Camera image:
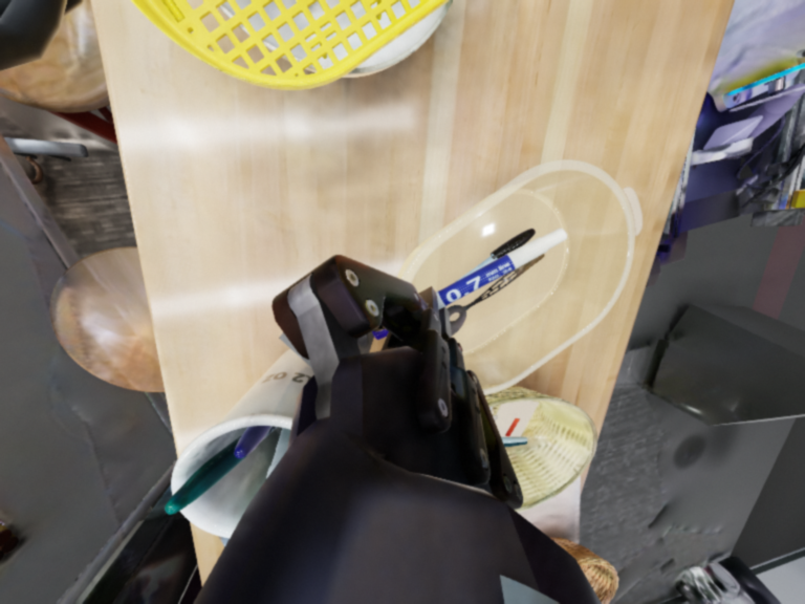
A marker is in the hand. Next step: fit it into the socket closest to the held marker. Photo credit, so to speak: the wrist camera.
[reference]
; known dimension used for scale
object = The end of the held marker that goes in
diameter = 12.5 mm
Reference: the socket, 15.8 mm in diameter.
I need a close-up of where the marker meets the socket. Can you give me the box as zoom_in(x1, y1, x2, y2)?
zoom_in(320, 300, 430, 410)
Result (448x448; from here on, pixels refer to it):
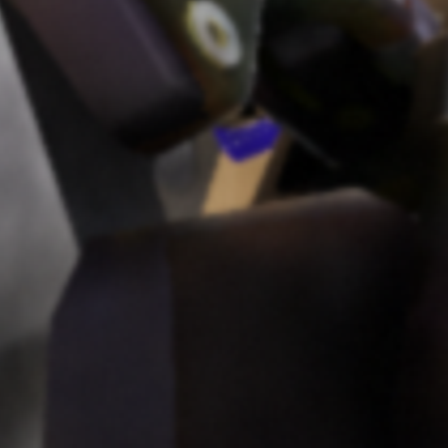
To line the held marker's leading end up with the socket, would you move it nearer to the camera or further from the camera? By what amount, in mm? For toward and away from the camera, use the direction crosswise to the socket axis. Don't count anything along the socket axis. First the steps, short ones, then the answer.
Leading end at (229, 139), socket at (167, 146)
Gap along the axis ≈ 14.3 mm
Pushed straight in, it lands at (170, 167)
Its miss has a component of 6.5 px nearer to the camera
Scale that way ≈ 2.99 px/mm
Offset = 6.5 / 2.99 = 2.2 mm
Final answer: further, 2.2 mm
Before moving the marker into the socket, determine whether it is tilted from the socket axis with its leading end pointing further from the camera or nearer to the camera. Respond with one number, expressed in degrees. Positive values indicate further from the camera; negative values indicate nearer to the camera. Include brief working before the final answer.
If it were straight, the marker would be seen about 60° from end-on
It's seen about 64° from end-on
Its back end leans 64 - 60 = 4° further from the camera, so its leading end points nearer to the camera
Final answer: -4
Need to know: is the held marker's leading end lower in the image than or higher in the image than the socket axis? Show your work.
Leading end at (229, 139), socket at (167, 146)
Gap along the axis ≈ 14.3 mm
Pushed straight in, it lands at (170, 167)
Its miss has a component of 20.8 px toward the bottom of the picture
Scale that way ≈ 5.27 px/mm
Offset = 20.8 / 5.27 = 3.9 mm
Final answer: lower
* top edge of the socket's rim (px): (149, 108)
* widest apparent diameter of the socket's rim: 82 px
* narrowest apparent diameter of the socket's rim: 46 px
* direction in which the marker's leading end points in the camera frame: [-0.83, 0.47, 0.29]
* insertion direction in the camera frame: [-0.83, 0.43, 0.36]
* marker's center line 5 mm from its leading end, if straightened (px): (251, 128)
